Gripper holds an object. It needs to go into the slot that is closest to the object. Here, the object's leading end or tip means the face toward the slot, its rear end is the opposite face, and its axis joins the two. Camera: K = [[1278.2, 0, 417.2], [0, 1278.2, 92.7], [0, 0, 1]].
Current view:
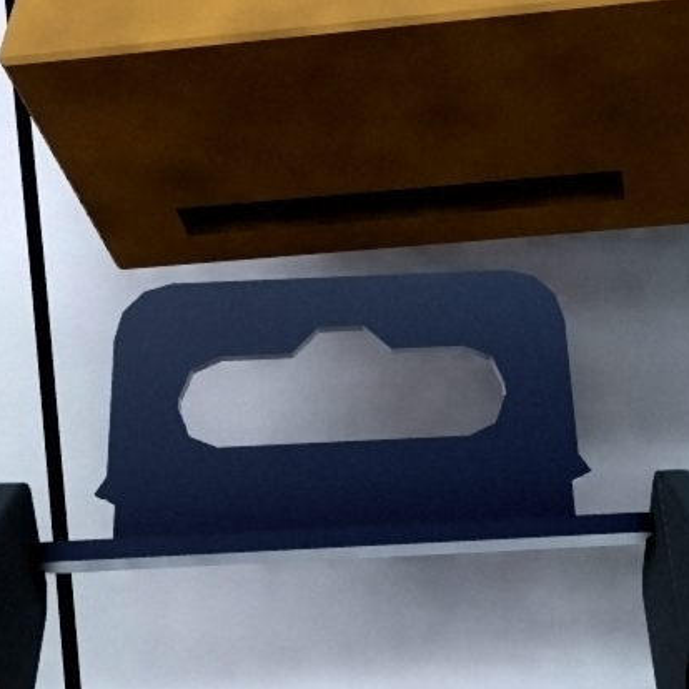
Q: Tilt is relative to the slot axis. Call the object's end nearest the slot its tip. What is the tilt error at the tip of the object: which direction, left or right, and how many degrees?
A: Left, 4°
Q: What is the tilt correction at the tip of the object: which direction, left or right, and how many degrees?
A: Right, 4°
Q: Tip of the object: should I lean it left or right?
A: Right.
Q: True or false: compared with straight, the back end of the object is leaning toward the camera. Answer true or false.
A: false
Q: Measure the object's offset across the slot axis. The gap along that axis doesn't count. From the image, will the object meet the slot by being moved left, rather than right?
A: No
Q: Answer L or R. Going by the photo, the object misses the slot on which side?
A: L
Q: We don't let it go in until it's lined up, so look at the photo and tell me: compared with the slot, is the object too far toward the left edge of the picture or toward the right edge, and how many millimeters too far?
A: Toward the left edge, 5 mm
